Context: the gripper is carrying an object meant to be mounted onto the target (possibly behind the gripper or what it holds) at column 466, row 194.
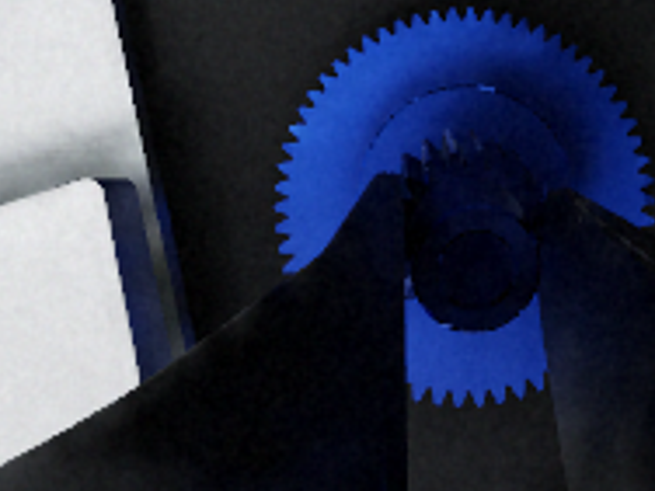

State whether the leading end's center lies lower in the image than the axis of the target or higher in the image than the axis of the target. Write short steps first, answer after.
Leading end at (459, 206), target at (466, 194)
Gap along the axis ≈ 7.4 mm
Pushed straight on, it lands at (458, 204)
Its miss has a component of 10.0 px down in the image
Scale that way ≈ 6.88 px/mm
Offset = 10.0 / 6.88 = 1.5 mm
Answer: lower
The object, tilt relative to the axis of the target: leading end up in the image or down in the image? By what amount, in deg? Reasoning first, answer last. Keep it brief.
Leading end at (459, 206)
20 mm back along its center line: (476, 269)
If it were straight, that would be at (461, 212)
The difference has a component of 58.0 px down in the image
At about 9.03 px/mm, that's 58.0 / 9.03 = 6.4 mm
Its rear end leans asin(6.4 / 20) = 19° that way, so its leading end points up in the image
Answer: up, 19°
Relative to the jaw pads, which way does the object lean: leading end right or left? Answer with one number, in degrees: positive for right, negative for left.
0
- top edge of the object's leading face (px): (462, 128)
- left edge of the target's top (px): (356, 194)
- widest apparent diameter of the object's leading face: 158 px
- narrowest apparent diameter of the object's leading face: 151 px
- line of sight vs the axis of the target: 2°
